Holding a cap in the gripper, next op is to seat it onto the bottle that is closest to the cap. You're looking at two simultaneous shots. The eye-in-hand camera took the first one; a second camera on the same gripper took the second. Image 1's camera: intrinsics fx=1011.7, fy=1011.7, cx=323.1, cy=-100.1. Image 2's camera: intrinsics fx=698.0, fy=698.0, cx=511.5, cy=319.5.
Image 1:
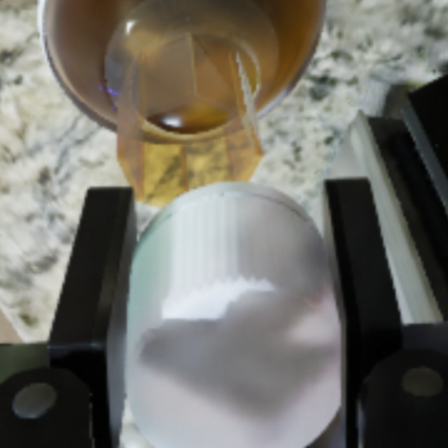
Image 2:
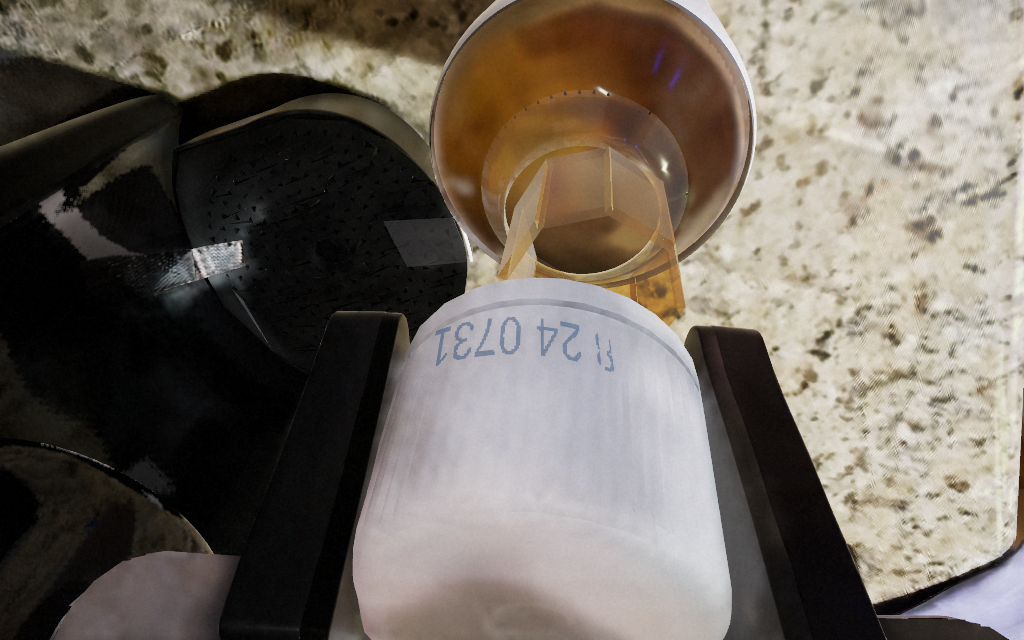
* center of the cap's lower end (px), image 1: (229, 269)
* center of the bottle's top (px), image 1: (191, 157)
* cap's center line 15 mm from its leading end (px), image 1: (236, 334)
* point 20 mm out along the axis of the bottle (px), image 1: (198, 232)
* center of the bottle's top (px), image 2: (591, 292)
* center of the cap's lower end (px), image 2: (547, 396)
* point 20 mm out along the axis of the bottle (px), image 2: (588, 382)
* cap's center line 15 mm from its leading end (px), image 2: (537, 521)
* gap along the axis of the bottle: 26.4 mm
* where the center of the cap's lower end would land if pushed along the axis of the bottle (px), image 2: (561, 273)
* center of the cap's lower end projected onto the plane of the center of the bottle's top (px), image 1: (216, 166)

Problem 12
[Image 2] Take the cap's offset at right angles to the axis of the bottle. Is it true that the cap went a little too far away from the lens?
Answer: No

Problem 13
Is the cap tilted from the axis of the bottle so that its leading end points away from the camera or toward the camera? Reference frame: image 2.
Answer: toward

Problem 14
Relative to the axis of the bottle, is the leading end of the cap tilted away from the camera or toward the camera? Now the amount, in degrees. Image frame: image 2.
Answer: 7° toward

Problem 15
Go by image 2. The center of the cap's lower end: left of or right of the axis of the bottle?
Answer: left
